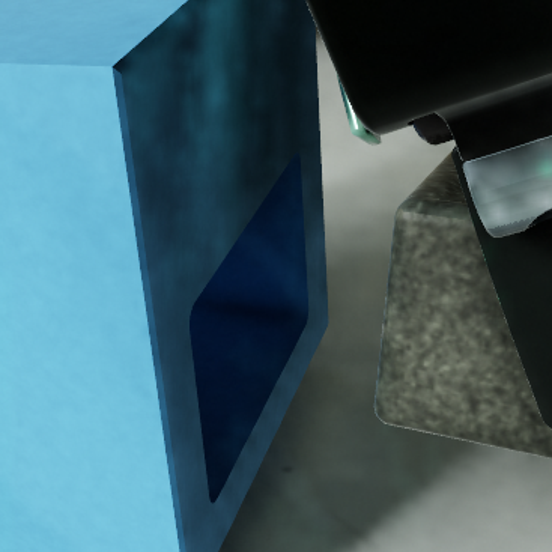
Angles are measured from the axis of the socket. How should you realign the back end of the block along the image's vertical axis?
Tilt it up

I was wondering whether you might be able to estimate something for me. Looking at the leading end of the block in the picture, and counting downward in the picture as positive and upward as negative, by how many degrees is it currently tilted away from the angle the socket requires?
-3°

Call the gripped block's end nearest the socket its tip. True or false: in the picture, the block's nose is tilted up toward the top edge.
True

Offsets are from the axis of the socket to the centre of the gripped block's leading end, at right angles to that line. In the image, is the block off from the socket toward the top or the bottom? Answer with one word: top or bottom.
top

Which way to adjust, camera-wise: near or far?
Near.

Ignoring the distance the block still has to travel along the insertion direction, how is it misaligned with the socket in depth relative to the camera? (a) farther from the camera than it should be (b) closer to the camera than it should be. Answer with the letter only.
a

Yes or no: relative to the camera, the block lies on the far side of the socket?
Yes
